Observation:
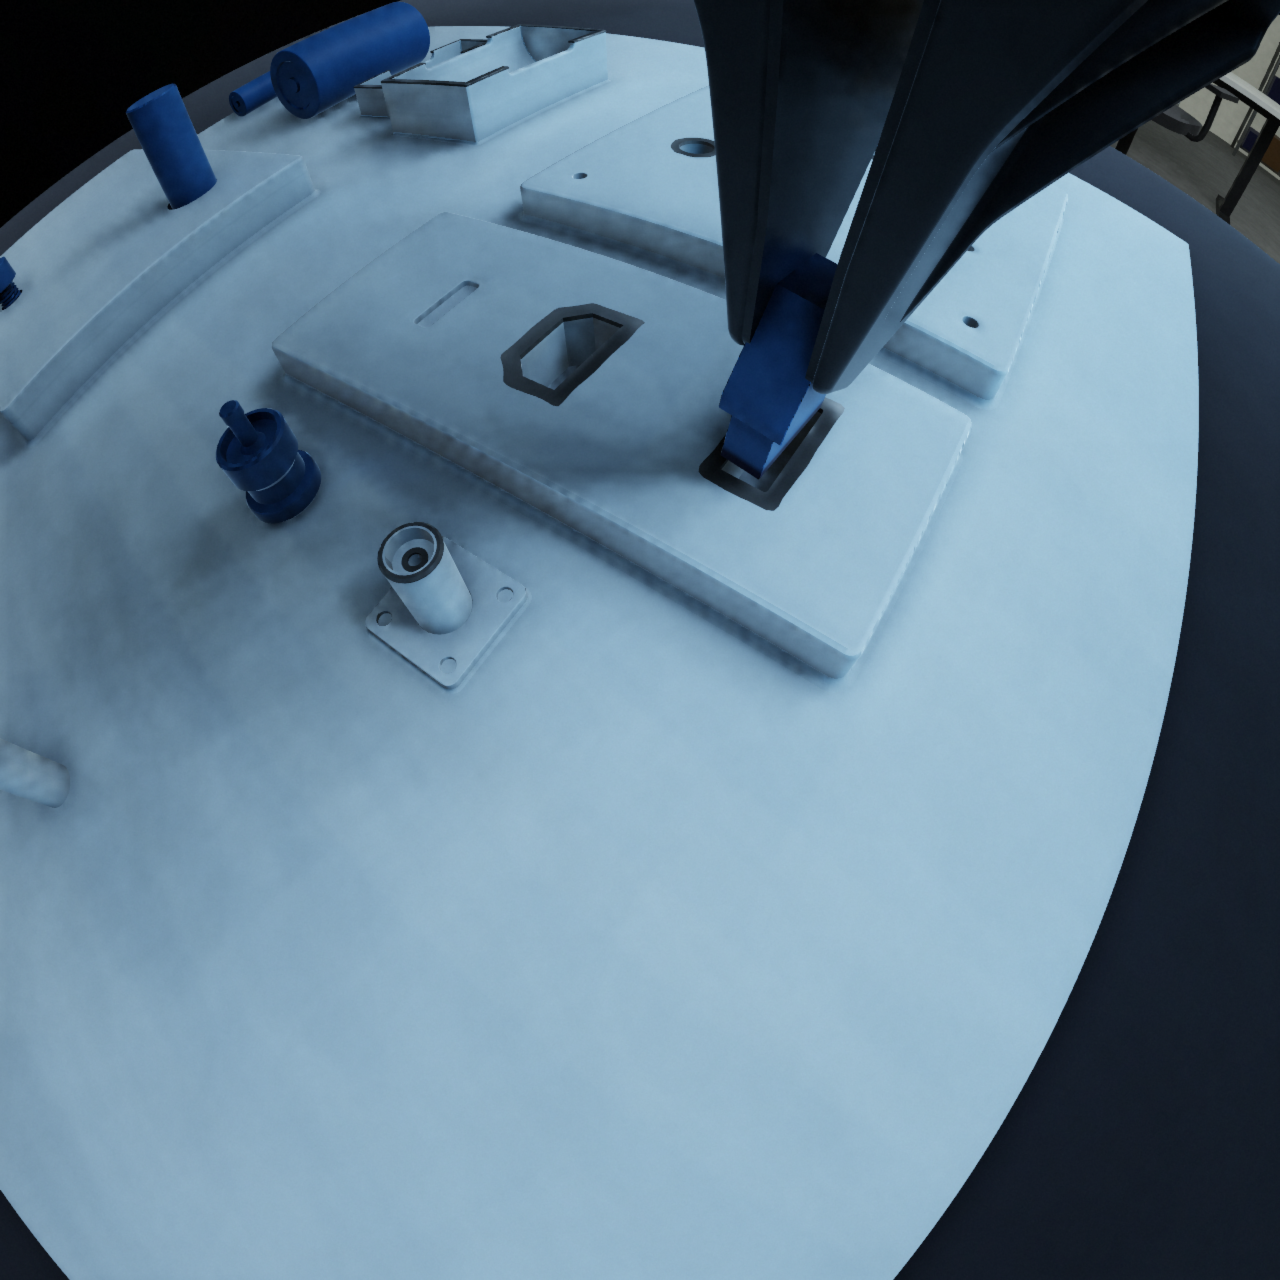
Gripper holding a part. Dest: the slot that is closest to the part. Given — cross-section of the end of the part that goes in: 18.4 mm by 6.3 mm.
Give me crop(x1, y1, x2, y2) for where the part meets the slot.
crop(570, 170, 970, 570)
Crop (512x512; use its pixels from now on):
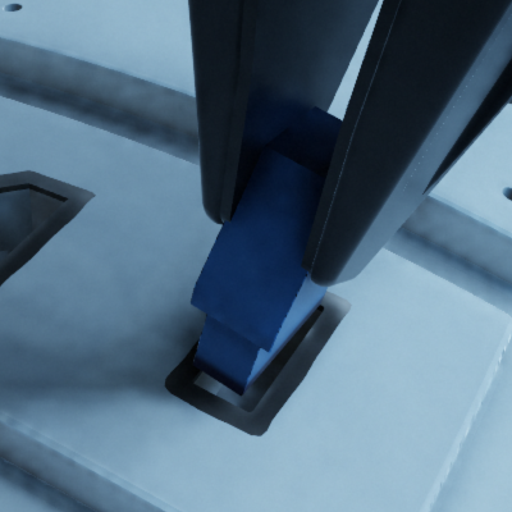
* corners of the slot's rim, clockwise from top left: (270, 280), (326, 307), (250, 414), (189, 382)
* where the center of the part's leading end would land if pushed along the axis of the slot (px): (258, 340)
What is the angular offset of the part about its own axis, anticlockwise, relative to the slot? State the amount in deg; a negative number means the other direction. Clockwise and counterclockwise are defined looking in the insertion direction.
-3
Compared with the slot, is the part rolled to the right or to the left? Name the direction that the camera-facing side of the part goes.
left
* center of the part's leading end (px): (260, 331)
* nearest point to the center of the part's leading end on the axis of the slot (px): (263, 333)
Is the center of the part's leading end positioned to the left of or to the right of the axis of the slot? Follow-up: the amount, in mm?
0 mm
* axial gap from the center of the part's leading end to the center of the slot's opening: 1 mm
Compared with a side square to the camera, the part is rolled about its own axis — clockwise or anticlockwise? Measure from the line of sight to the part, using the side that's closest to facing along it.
clockwise
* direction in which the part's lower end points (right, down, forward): [-0.07, 0.37, 0.92]
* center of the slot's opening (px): (261, 342)
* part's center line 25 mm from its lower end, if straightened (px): (298, 151)
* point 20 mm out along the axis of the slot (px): (292, 207)
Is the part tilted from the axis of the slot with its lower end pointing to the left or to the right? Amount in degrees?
left, 5°
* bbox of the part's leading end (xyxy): [192, 275, 321, 396]
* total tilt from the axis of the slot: 5°
